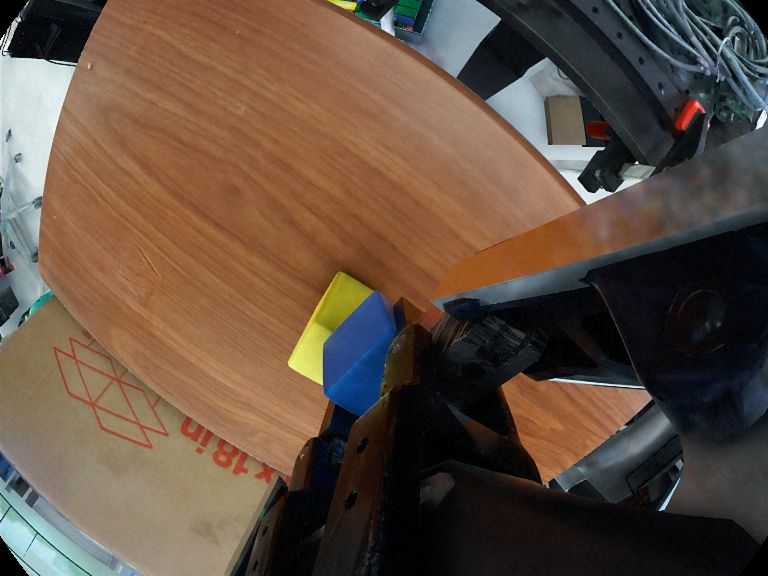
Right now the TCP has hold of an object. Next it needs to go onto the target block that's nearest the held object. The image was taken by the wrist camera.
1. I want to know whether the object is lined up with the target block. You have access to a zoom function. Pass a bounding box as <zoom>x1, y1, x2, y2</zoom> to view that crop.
<zoom>210, 130, 570, 490</zoom>
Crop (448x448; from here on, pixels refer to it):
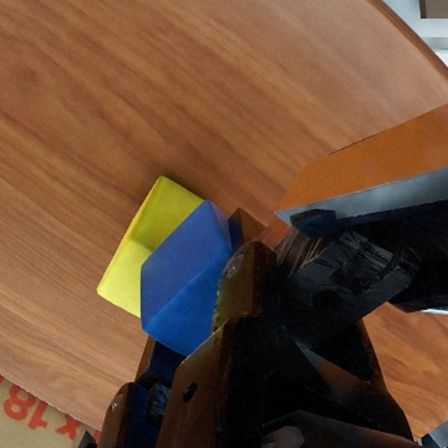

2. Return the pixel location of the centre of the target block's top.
(146, 288)

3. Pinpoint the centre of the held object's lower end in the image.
(207, 260)

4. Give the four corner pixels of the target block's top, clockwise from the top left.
(127, 237), (205, 281), (164, 332), (94, 294)

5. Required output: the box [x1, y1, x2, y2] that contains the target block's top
[94, 237, 205, 332]

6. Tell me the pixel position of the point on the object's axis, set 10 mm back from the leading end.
(212, 277)

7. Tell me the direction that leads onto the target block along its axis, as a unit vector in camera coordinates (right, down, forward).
[0.05, -0.40, 0.92]

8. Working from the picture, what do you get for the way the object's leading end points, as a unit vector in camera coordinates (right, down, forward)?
[-0.17, -0.36, 0.92]

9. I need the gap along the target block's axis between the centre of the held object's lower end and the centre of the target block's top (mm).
4.4

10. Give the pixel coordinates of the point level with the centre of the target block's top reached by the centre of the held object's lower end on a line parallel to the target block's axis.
(208, 252)

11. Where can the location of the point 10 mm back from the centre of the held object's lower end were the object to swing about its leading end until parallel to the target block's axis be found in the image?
(204, 278)

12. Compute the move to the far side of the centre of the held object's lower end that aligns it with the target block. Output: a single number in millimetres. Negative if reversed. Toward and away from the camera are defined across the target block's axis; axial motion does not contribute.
20.4

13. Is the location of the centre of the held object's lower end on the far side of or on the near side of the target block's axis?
Near side

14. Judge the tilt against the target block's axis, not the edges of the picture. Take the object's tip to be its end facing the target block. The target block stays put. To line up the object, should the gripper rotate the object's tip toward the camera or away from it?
Rotate the tip 5° toward the camera.

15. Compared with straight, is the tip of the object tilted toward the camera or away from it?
The tip is tilted 5° away from the camera.

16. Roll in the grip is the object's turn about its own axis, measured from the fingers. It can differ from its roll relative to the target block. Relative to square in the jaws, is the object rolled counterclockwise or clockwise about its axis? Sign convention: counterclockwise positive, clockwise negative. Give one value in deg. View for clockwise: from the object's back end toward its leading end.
-8

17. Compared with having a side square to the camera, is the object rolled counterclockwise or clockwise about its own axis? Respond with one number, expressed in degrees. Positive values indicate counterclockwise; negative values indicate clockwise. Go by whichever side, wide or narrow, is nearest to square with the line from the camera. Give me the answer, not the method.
32

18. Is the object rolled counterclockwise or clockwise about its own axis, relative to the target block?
Clockwise

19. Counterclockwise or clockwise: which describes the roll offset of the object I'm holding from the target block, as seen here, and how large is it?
Clockwise, 13°.

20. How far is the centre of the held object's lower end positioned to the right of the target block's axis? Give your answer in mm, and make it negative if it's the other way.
16.8

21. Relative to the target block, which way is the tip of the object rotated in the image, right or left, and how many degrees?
Left, 12 degrees

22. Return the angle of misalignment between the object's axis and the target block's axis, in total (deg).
13
